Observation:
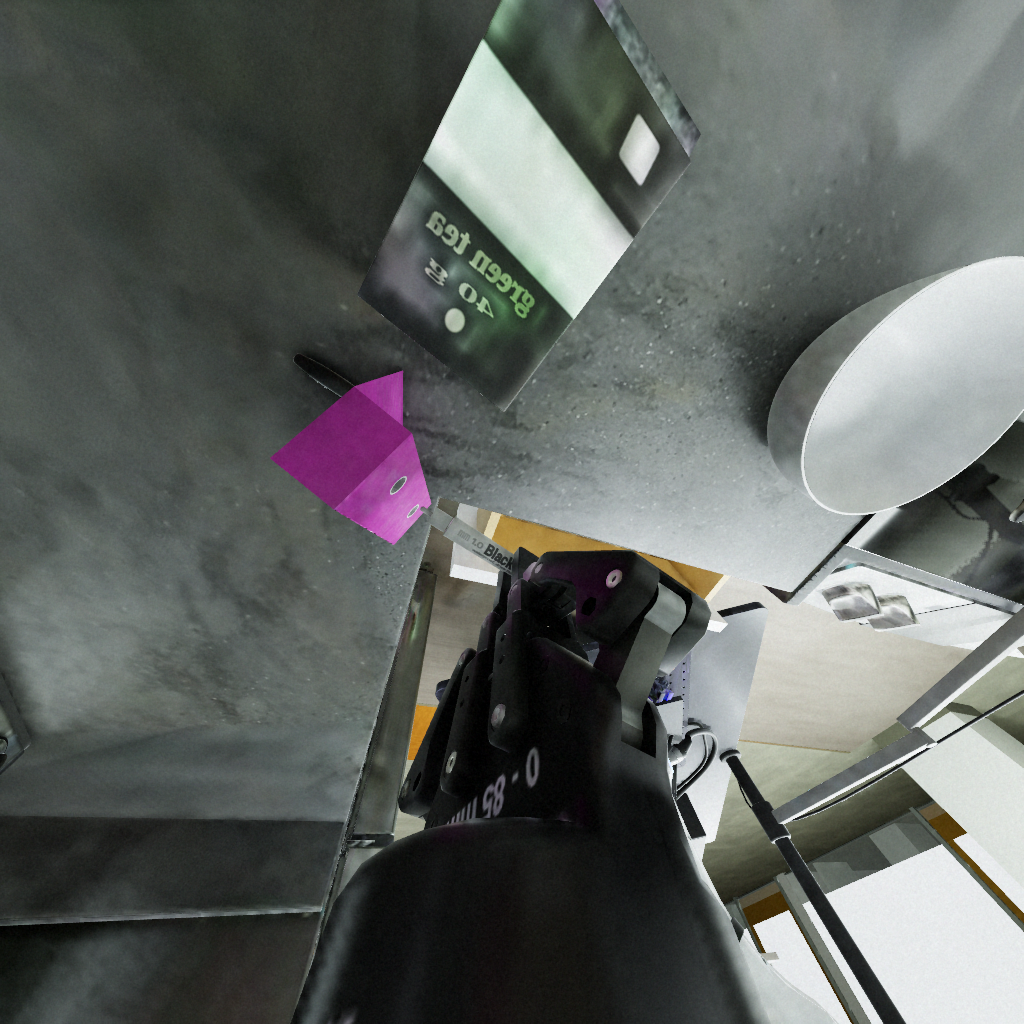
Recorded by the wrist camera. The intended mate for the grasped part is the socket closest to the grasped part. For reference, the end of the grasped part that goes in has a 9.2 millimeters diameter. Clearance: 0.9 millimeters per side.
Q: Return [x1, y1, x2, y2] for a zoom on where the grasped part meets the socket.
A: [350, 410, 490, 550]
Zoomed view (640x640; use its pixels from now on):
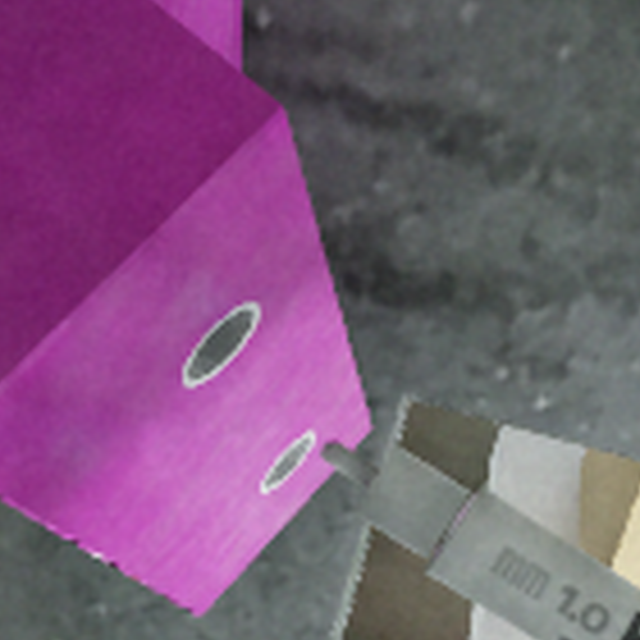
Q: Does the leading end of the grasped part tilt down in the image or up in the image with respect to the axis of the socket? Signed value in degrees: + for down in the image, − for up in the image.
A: 6.6
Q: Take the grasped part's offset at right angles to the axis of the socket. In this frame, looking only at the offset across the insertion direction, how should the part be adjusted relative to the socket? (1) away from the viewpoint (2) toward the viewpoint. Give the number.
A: 1
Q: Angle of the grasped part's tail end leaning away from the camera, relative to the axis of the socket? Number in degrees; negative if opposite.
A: 9.2
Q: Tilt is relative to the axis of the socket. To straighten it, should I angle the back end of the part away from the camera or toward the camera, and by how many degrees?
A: Toward the camera, 9.2 degrees
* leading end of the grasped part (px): [322, 445]
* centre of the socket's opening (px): [221, 344]
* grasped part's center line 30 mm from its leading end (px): [541, 584]
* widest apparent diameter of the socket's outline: 93 px
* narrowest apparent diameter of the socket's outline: 30 px
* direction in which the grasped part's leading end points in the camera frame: [-0.82, -0.55, -0.19]
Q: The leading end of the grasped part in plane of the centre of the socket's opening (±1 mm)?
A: no
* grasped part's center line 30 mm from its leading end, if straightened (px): [525, 609]
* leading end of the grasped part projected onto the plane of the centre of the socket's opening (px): [194, 342]
